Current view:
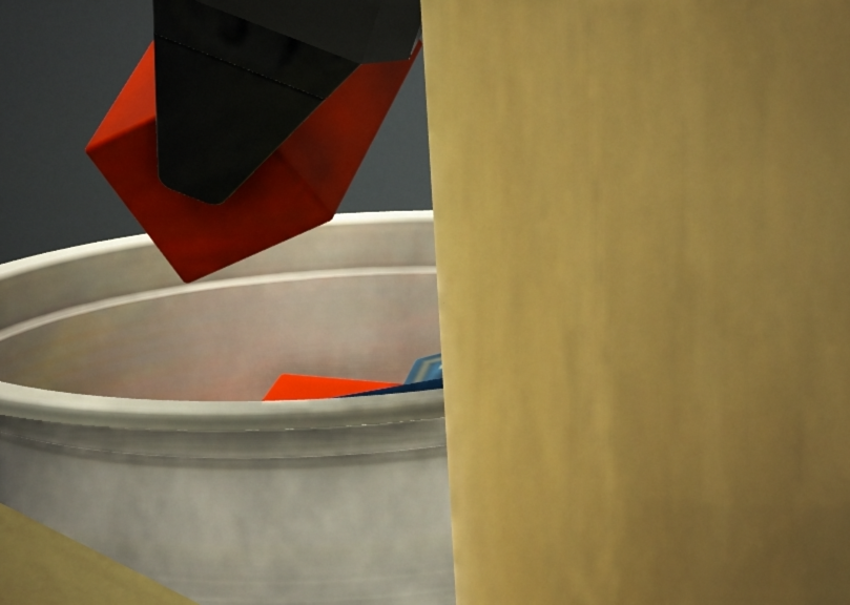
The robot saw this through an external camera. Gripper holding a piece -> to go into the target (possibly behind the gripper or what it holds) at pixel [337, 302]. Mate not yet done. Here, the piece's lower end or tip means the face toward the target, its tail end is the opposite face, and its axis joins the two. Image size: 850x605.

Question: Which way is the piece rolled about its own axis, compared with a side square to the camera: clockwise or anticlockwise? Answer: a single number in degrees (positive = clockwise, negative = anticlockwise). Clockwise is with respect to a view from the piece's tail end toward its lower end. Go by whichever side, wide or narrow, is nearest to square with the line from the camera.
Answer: 30
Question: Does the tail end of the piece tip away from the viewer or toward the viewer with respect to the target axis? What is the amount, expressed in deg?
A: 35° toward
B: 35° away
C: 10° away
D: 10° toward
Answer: D
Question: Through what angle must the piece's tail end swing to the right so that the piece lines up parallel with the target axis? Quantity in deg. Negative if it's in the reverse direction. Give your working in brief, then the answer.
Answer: Lower end at (307, 162)
10 mm back along its center line: (275, 114)
If it were straight, that would be at (304, 103)
The difference has a component of 29.3 px to the left
At about 6.05 px/mm, that's 29.3 / 6.05 = 4.8 mm
Its tail end leans asin(4.8 / 10) = 29° that way, so its lower end points to the right
Final answer: 29
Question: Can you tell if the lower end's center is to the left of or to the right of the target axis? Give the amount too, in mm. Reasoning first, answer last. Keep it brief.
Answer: Lower end at (307, 162), target at (337, 302)
Gap along the axis ≈ 23.9 mm
Pushed straight in, it lands at (317, 303)
Its miss has a component of 20.4 px to the left
Scale that way ≈ 5.98 px/mm
Offset = 20.4 / 5.98 = 3.4 mm
Final answer: 3.4 mm left
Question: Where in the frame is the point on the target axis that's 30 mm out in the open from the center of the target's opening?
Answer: (326, 125)
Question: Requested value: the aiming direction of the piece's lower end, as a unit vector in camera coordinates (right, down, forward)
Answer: [0.52, 0.78, 0.36]
